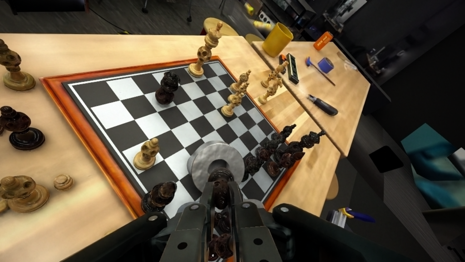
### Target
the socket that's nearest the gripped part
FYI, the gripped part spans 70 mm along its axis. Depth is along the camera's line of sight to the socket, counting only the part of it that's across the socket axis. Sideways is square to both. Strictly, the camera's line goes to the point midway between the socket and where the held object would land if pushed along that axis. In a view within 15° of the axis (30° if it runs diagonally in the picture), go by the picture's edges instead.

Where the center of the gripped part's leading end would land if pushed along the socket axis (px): (215,168)
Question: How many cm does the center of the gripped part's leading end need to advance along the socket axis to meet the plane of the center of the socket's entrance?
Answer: Unclear from this far: roughly 4.20 to 6.80 cm. A closer look would help.
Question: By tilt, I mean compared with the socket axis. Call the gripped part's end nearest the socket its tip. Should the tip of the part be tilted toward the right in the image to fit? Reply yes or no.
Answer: no
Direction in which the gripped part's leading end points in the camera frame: [-0.07, 0.04, 1.00]
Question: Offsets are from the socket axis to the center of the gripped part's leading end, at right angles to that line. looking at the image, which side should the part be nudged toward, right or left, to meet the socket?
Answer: right
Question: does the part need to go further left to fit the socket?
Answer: no
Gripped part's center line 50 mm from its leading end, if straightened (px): (231,201)
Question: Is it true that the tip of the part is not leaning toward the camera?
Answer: Yes
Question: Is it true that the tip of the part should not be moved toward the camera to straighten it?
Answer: No
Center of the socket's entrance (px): (219,170)
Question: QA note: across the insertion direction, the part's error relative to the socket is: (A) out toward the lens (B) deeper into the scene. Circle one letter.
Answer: A
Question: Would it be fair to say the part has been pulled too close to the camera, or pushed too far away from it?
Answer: pulled
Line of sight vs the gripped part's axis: 14°
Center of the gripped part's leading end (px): (221,180)
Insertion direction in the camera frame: [-0.23, -0.06, 0.97]
